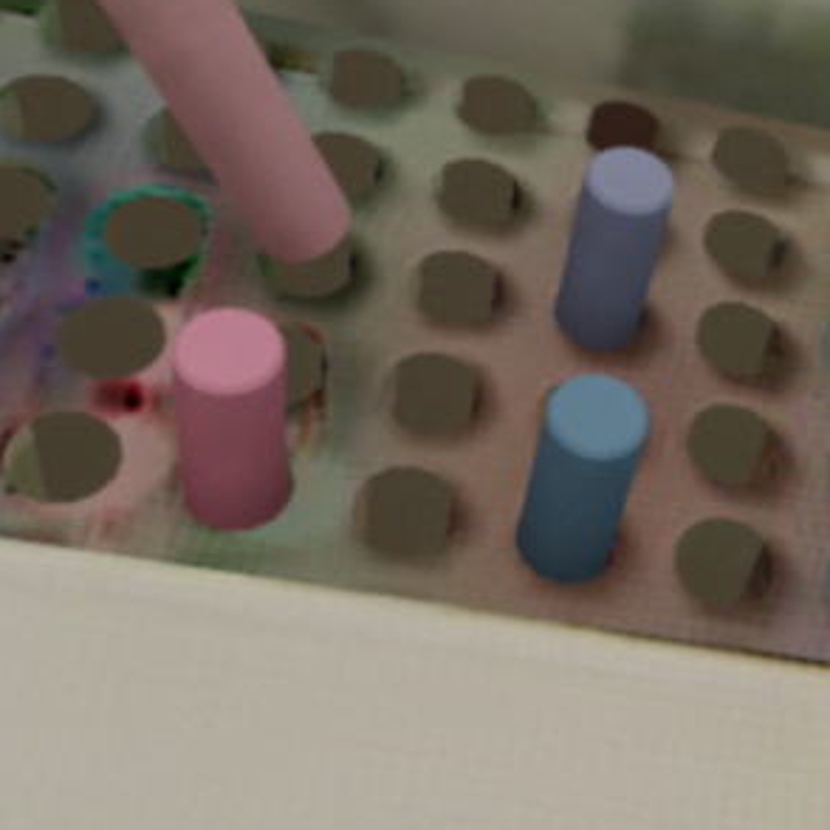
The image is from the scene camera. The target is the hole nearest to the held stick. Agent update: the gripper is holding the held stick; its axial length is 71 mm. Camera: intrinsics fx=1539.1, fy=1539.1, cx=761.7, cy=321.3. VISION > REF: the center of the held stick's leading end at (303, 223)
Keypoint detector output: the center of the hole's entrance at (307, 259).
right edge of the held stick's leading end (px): (350, 214)
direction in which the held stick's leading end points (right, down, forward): [0.11, 0.54, 0.84]
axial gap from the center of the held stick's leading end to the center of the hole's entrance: 5 mm
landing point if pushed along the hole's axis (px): (303, 257)
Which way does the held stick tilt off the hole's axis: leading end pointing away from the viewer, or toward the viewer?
away
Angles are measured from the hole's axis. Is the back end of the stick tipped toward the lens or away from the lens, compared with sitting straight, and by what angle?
Toward the lens, 3°
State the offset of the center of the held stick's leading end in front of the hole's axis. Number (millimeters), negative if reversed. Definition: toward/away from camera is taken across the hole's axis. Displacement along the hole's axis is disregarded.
0
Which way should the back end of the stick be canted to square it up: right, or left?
It should be canted right.
